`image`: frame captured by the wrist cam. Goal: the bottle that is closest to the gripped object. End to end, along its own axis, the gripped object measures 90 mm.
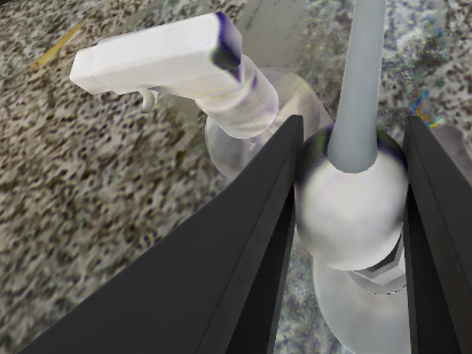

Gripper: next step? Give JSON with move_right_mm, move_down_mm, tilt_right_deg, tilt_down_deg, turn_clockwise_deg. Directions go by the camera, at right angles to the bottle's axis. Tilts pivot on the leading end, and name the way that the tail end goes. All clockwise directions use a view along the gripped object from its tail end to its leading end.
{"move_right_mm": 0.2, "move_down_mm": -0.4, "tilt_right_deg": -14, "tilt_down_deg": 18, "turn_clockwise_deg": 0}
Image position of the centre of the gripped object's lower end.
(348, 215)
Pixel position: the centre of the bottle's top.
(370, 236)
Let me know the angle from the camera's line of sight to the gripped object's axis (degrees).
31
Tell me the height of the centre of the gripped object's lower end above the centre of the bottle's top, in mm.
26.0
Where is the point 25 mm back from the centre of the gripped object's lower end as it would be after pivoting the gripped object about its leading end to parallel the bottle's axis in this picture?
(320, 184)
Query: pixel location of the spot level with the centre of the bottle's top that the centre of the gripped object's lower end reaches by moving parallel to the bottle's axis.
(370, 237)
